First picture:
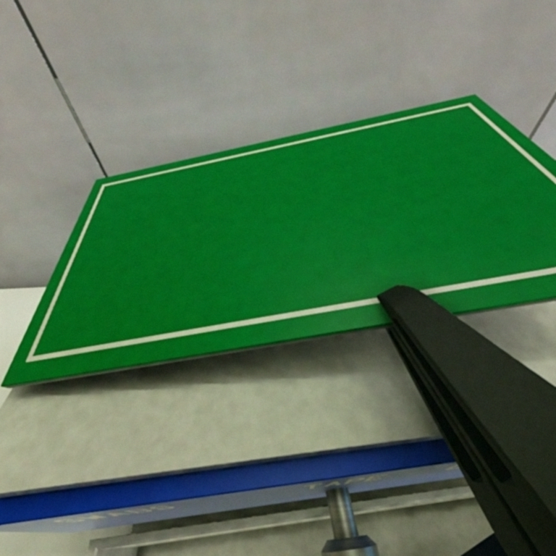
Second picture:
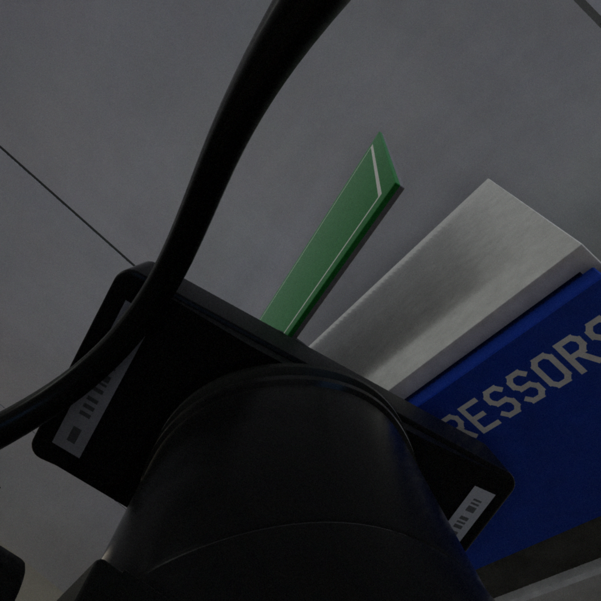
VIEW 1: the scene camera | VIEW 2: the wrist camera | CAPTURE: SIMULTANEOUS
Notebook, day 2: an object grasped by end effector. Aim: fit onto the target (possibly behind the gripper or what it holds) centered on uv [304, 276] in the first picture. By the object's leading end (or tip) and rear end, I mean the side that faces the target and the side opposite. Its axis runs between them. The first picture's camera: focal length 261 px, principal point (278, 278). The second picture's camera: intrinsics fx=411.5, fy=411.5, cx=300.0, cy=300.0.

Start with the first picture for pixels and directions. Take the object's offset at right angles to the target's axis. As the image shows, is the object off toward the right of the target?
No

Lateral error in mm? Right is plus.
-9 mm

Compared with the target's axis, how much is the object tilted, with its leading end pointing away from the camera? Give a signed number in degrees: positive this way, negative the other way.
12

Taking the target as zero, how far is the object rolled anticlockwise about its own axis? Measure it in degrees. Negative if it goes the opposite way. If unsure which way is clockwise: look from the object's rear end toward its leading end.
-1

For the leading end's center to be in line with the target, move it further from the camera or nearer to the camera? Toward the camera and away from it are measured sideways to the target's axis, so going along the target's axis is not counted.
Nearer

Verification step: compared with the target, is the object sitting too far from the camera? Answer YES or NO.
YES

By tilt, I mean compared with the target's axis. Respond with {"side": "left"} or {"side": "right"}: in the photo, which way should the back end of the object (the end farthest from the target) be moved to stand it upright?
{"side": "right"}

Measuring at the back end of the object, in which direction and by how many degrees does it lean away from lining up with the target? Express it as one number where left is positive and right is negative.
+7°

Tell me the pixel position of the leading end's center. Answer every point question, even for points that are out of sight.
(288, 215)

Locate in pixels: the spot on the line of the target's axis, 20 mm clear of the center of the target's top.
(306, 248)

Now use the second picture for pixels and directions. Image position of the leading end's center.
(274, 328)

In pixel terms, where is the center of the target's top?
(324, 365)

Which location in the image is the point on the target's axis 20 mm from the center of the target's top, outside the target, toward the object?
(298, 342)

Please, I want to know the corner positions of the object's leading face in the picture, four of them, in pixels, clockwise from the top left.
(384, 134), (405, 188), (166, 518), (224, 381)

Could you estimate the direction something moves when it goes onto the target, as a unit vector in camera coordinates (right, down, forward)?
[0.74, 0.67, 0.06]

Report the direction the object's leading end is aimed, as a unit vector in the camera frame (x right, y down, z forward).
[0.86, 0.49, 0.15]

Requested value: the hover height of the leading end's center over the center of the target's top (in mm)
36 mm

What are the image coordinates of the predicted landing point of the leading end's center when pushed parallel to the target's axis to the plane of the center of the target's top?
(318, 367)

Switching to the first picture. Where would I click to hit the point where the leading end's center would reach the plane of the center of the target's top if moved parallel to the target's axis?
(288, 269)

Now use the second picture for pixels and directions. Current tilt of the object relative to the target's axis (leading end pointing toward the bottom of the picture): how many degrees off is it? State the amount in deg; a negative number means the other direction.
-13

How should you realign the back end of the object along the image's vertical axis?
Tilt it up
